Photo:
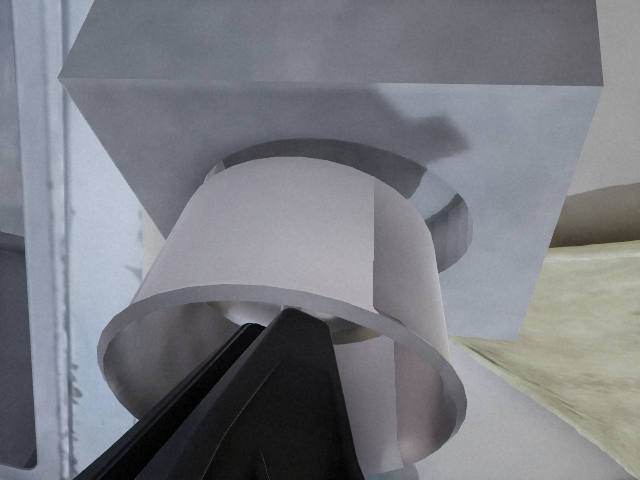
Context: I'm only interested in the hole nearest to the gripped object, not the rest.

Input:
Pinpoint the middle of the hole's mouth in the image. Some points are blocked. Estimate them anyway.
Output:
(334, 225)

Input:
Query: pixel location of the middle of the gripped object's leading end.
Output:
(306, 252)

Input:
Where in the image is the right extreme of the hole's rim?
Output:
(468, 249)

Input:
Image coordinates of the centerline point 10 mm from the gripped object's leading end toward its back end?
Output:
(299, 288)

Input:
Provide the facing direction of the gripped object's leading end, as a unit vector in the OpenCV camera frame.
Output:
[0.13, -0.74, 0.66]

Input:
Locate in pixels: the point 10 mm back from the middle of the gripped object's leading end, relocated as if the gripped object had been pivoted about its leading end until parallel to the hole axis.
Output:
(298, 293)

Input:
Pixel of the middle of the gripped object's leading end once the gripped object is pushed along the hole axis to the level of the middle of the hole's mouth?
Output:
(311, 223)

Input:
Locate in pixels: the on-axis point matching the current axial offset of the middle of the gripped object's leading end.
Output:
(329, 255)

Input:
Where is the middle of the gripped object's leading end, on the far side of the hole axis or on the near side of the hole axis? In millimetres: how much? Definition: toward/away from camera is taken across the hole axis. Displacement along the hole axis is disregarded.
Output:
far side, 0.6 mm

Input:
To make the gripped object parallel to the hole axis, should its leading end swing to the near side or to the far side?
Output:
near side

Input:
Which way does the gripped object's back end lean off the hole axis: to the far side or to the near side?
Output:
near side

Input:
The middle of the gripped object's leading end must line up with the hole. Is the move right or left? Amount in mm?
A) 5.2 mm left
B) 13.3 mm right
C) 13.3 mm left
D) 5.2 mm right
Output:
D

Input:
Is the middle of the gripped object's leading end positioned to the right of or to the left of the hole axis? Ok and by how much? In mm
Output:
left, 5.2 mm
